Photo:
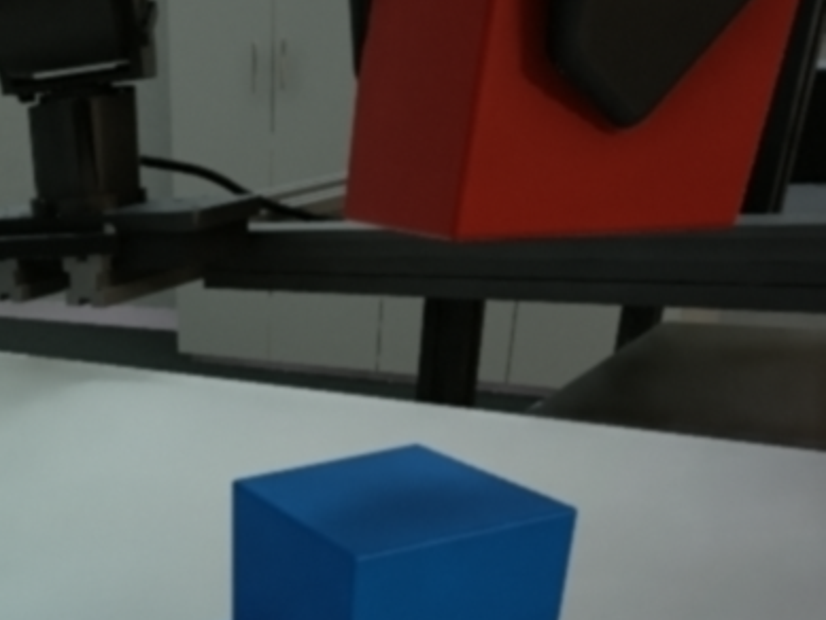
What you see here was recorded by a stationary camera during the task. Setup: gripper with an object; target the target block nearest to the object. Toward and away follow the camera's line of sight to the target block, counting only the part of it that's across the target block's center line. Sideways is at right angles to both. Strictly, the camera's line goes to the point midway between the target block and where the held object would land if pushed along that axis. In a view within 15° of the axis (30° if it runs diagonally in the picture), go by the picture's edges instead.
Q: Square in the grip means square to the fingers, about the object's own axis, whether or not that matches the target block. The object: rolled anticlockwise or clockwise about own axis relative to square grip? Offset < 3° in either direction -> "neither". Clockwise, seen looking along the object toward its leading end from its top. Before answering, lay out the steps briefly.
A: Across its leading end, its midline runs from (389, 230) to (641, 218)
Square in the fingers, that would run from (401, 232) to (623, 216)
So it's rolled about 10° clockwise
So: clockwise
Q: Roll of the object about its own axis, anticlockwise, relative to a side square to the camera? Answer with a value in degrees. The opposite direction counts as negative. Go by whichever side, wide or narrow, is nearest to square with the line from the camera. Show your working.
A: Across its leading end, its midline runs from (389, 230) to (641, 218)
Square to the camera, that would run from (379, 224) to (669, 223)
So it's rolled about 31° anticlockwise
So: 31
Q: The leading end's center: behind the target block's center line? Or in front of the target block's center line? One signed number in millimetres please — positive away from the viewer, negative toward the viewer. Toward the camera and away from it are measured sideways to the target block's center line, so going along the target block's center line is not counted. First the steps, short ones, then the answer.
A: Leading end at (515, 224), target block at (390, 490)
Gap along the axis ≈ 30.2 mm
Pushed straight on, it lands at (484, 477)
Its miss has a component of 17.3 px away from the viewer
Scale that way ≈ 2.82 px/mm
Offset = 17.3 / 2.82 = 6.1 mm
So: 6.1
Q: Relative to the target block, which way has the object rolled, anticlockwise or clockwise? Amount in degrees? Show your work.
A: Across its leading end, its midline runs from (389, 230) to (641, 218)
Matched to the target block, that would run from (402, 232) to (622, 216)
So it's rolled about 11° clockwise
So: clockwise, 11°
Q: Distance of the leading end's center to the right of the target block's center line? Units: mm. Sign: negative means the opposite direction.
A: 10.7
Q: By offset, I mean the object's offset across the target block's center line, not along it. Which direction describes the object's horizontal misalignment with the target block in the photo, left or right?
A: Right
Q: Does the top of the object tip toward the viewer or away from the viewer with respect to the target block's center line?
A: away
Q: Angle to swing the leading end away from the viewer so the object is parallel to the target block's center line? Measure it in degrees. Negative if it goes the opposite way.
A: 2
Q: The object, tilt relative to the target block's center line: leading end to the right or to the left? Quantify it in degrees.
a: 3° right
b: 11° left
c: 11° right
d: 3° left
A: d
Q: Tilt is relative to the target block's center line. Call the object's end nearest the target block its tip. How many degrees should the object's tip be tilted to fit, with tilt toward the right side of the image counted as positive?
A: 3°
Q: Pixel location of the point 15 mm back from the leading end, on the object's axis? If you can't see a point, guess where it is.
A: (543, 72)
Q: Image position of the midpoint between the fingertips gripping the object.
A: (483, 99)
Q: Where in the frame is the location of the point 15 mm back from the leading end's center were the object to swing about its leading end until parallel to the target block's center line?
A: (534, 73)
